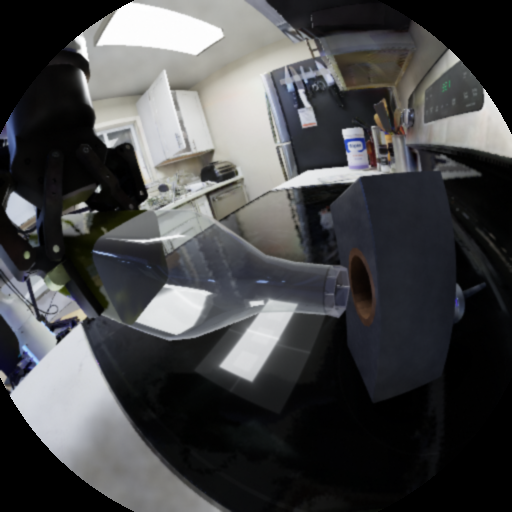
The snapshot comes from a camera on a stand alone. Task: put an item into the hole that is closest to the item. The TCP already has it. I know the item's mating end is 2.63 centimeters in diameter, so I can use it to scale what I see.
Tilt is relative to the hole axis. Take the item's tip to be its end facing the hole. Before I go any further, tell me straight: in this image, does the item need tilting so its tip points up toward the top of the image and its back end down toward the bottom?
Yes

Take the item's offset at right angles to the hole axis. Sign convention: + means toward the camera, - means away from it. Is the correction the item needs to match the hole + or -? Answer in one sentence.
The correction is +.

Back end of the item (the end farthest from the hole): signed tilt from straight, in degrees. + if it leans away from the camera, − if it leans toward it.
-7°

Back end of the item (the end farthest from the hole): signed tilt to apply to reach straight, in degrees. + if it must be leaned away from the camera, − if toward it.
7°
